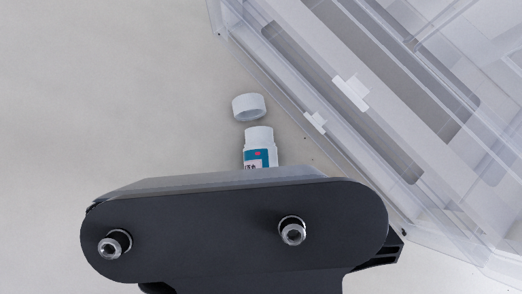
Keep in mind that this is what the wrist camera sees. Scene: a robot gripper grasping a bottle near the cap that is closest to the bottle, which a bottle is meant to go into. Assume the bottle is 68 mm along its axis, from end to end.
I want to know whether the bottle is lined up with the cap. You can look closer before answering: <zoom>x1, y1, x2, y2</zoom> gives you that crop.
<zoom>200, 70, 310, 180</zoom>
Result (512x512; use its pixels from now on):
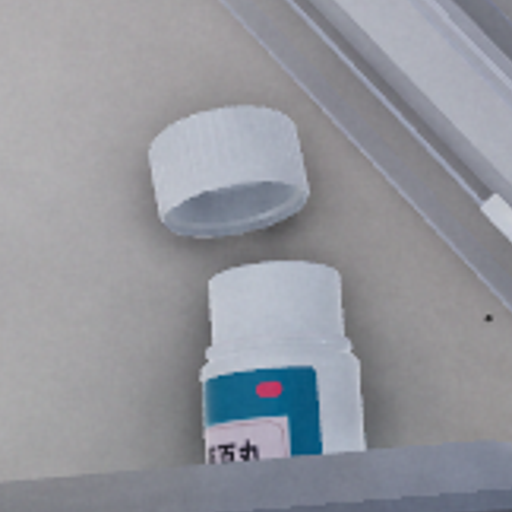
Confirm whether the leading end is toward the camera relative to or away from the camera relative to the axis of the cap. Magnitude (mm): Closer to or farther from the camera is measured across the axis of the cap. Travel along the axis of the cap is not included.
Hard to tell from this view: probably between 1 mm toward and 9 mm away. A closer look or another angle would help.
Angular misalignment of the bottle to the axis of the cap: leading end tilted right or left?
Right
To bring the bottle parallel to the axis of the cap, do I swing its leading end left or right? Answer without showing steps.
Left
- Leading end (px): (274, 280)
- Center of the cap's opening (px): (235, 210)
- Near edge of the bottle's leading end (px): (271, 262)
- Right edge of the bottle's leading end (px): (339, 276)
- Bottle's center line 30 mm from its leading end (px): (282, 407)
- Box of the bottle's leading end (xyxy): [209, 261, 339, 297]
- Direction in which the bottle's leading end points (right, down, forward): [-0.07, -0.98, 0.17]
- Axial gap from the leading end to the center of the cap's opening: 18 mm
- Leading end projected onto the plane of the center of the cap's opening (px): (259, 208)
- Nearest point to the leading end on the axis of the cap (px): (250, 283)
